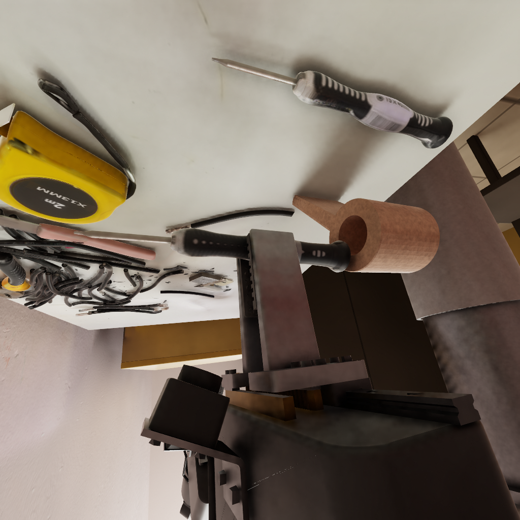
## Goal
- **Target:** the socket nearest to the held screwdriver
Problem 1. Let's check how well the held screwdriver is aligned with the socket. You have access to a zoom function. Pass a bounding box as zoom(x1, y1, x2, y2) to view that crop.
zoom(270, 160, 420, 310)
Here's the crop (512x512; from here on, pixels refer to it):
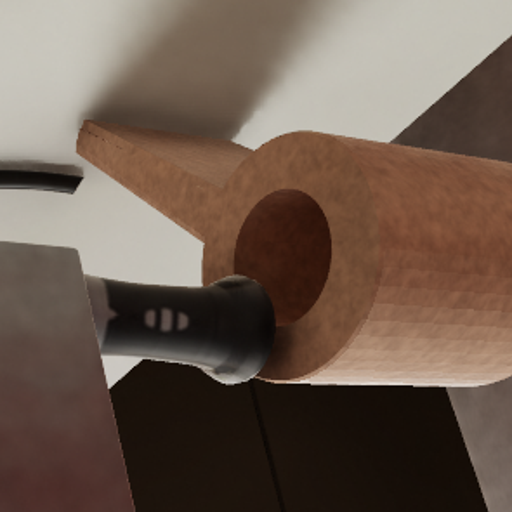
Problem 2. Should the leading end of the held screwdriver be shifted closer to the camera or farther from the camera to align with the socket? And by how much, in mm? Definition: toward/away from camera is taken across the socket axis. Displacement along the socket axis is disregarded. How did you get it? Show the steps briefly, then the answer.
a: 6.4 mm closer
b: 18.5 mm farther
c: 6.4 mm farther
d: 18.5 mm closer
Leading end at (244, 330), socket at (279, 257)
Gap along the axis ≈ 0.8 mm
Pushed straight in, it lands at (247, 330)
Its miss has a component of 24.6 px farther from the camera
Scale that way ≈ 3.86 px/mm
Offset = 24.6 / 3.86 = 6.4 mm
Answer: a
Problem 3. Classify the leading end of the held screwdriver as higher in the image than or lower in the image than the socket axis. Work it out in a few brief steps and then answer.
Leading end at (244, 330), socket at (279, 257)
Gap along the axis ≈ 0.8 mm
Pushed straight in, it lands at (247, 330)
Its miss has a component of 74.8 px down in the image
Scale that way ≈ 5.6 px/mm
Offset = 74.8 / 5.6 = 13.4 mm
Answer: lower
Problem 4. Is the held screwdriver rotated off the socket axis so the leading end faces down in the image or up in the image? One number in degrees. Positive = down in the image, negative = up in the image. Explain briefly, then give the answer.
Leading end at (244, 330)
20 mm back along its center line: (151, 321)
If it were straight, that would be at (152, 326)
The difference has a component of 4.7 px up in the image
At about 5.74 px/mm, that's 4.7 / 5.74 = 0.8 mm
Its rear end leans asin(0.8 / 20) = 2° that way, so its leading end points down in the image
Answer: +2
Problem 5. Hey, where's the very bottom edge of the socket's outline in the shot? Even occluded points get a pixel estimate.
(272, 326)
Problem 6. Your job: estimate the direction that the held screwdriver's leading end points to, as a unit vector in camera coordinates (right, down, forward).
[0.93, 0.07, 0.37]
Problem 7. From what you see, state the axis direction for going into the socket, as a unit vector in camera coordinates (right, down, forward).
[0.92, 0.03, 0.38]
